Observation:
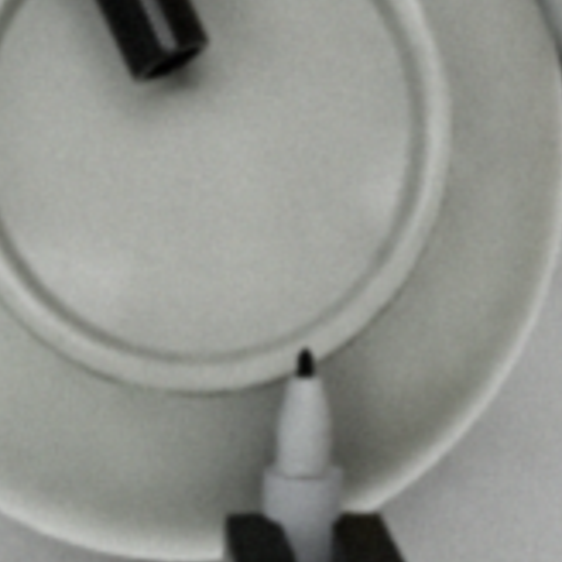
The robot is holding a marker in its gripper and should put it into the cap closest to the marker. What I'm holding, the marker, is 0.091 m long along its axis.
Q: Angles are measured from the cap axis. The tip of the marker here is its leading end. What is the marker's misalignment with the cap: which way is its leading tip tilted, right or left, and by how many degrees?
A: Right, 26 degrees
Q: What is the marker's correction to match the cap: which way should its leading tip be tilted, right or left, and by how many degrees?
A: Left, 26 degrees
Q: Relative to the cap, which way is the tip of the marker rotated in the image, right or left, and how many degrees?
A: Right, 26 degrees
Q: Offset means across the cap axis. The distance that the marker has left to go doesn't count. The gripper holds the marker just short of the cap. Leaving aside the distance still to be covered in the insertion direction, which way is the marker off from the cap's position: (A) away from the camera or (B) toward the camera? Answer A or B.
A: A
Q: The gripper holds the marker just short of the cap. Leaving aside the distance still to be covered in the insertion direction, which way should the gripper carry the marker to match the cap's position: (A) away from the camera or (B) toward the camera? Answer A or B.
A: B
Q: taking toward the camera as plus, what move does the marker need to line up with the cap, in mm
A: +4.4 mm
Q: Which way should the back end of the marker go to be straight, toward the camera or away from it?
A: Toward the camera, by 7°.
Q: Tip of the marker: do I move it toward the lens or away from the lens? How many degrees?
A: Away from the lens, 7°
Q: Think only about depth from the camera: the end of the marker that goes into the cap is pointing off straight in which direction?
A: Toward the camera
